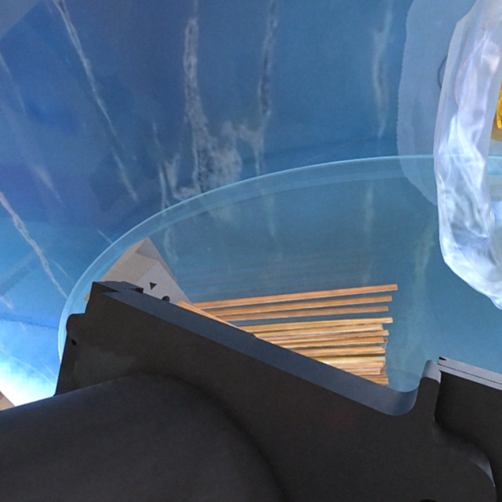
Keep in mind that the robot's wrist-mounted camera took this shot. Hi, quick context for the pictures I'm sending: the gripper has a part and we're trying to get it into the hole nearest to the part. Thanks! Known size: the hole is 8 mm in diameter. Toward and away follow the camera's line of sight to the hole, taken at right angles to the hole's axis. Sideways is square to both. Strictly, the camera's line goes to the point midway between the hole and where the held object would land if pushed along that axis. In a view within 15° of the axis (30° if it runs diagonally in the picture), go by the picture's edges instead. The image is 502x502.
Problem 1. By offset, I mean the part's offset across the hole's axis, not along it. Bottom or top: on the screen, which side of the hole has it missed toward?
top

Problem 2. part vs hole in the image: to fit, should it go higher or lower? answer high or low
low

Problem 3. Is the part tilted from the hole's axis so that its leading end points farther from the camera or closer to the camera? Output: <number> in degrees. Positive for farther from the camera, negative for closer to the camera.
0

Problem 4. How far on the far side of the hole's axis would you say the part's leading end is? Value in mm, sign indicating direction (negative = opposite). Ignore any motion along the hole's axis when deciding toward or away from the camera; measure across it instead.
-3

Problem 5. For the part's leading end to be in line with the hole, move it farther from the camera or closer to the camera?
farther
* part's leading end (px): (179, 305)
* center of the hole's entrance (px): (165, 300)
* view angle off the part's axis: 37°
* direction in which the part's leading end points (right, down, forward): [-0.70, -0.15, 0.70]
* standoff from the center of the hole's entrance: 24 mm
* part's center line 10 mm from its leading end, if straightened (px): (187, 308)
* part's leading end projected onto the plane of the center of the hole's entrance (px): (163, 297)
